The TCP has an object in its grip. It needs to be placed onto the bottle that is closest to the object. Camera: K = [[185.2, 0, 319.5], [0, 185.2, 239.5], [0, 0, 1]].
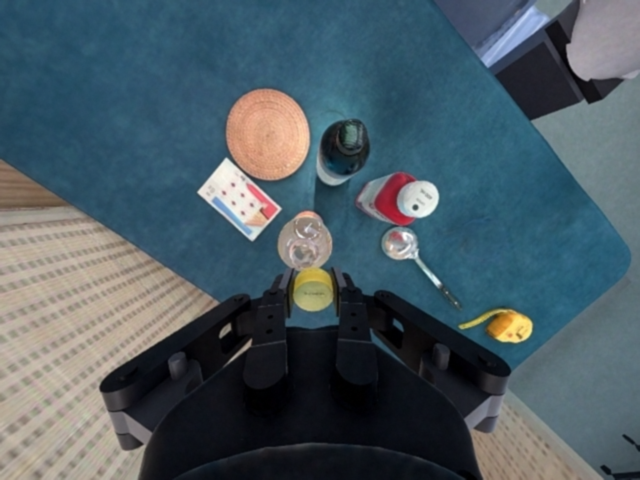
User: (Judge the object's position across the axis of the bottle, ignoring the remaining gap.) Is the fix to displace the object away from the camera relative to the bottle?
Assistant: No
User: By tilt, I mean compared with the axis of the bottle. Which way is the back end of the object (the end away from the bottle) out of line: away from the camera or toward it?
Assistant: Away from the camera
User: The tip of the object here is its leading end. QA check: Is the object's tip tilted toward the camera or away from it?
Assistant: The tip is tilted 13° toward the camera.
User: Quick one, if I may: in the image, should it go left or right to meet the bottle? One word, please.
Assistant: left
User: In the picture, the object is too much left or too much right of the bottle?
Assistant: Too much right
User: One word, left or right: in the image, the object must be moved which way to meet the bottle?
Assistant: left
